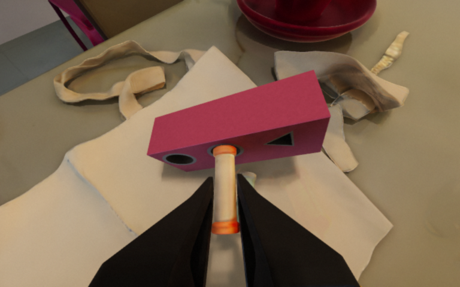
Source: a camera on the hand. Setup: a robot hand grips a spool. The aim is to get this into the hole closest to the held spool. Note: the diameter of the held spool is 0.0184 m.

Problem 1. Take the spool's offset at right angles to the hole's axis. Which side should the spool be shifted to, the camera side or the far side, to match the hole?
The far side, 5.8 mm.
